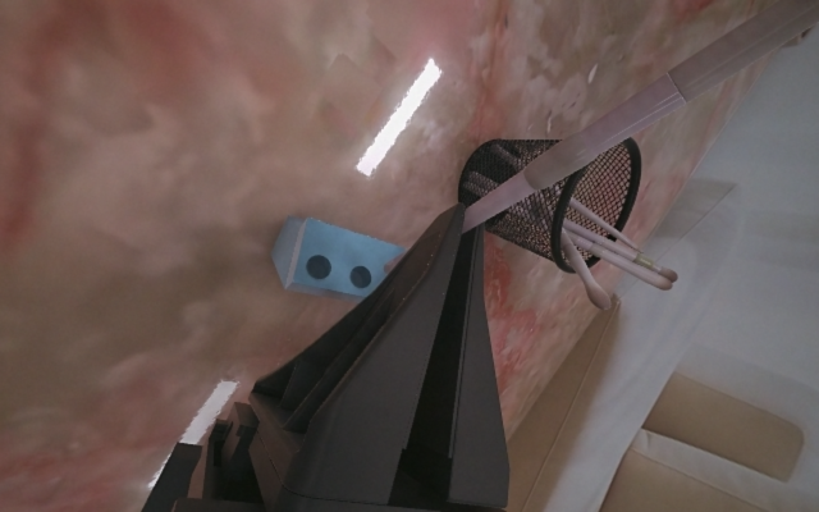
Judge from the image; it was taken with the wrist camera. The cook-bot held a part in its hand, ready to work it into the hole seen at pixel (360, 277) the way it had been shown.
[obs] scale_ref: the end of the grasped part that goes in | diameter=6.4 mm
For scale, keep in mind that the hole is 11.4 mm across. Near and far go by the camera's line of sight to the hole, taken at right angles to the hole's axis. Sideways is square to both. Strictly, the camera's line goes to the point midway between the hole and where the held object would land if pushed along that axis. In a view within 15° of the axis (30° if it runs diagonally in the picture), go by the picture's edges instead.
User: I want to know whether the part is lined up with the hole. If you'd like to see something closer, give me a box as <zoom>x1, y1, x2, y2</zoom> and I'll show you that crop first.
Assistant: <zoom>300, 190, 430, 320</zoom>
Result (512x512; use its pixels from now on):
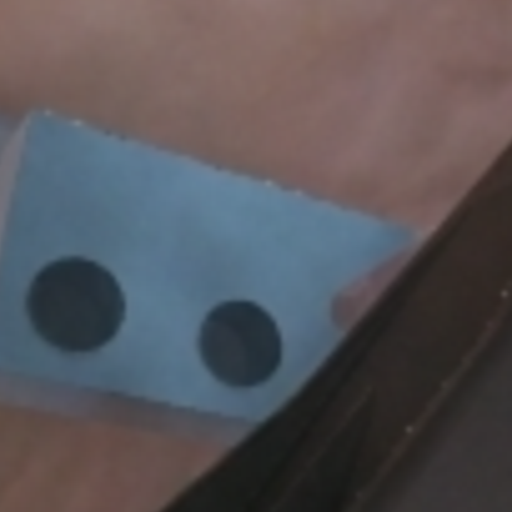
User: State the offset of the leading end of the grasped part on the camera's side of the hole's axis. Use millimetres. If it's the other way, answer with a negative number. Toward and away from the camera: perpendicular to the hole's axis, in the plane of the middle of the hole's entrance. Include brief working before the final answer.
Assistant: Leading end at [342, 318], hole at [241, 343]
Gap along the axis ≈ 12.9 mm
Pushed straight in, it lands at [296, 339]
Its miss has a component of 51.6 px away from the camera
Scale that way ≈ 6.97 px/mm
Offset = 51.6 / 6.97 = 7.4 mm
Final answer: -7.4
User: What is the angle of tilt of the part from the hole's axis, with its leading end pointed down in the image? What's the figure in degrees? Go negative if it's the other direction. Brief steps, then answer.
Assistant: Leading end at [342, 318]
10 mm back along its center line: [386, 291]
If it were straight, that would be at [384, 299]
The difference has a component of 6.7 px up in the image
At about 8.71 px/mm, that's 6.7 / 8.71 = 0.8 mm
Its rear end leans asin(0.8 / 10) = 5° that way, so its leading end points down in the image
Final answer: 5
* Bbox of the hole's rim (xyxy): [198, 300, 282, 388]
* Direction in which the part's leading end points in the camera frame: [-0.56, 0.35, 0.75]
